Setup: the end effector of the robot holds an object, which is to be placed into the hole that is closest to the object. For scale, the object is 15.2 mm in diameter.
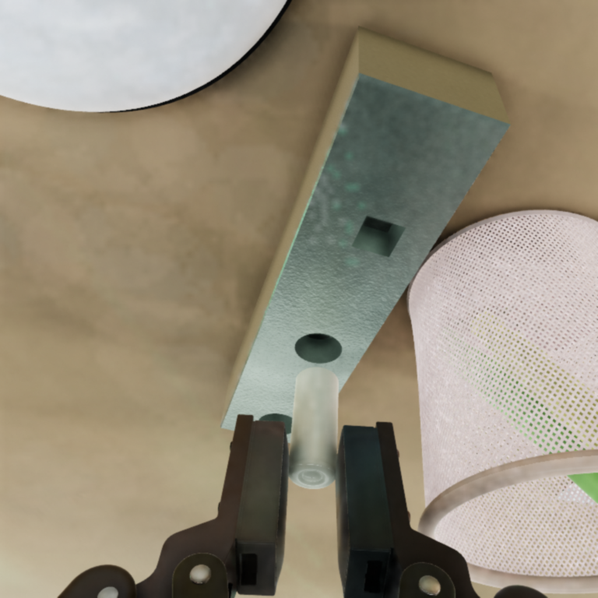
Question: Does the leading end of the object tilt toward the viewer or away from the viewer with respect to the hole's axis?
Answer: away
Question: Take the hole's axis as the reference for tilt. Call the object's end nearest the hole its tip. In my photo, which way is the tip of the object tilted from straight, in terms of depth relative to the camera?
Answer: Away from the camera
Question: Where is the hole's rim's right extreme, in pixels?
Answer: [342, 350]
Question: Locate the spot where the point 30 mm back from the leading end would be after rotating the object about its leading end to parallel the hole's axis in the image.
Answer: [312, 457]
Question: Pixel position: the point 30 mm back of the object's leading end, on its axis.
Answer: [313, 452]
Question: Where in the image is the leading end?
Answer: [317, 380]
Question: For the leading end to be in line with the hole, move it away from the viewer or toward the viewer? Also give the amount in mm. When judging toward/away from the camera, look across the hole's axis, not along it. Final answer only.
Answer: toward, 1.7 mm
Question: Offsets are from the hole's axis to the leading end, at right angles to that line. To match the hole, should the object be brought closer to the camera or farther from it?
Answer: Closer
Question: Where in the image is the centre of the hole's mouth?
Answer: [318, 348]
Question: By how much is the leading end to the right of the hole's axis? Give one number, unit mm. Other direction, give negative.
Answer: 0.3
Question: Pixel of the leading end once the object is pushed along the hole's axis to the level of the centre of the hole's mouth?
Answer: [319, 351]
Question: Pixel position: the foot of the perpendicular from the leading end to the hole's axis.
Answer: [316, 377]
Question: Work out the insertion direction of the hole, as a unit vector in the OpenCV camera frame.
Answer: [0.07, -0.72, 0.69]
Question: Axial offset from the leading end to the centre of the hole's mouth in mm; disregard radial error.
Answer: 13.3 mm
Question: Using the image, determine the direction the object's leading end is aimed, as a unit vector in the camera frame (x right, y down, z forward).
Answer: [0.07, -0.65, 0.75]
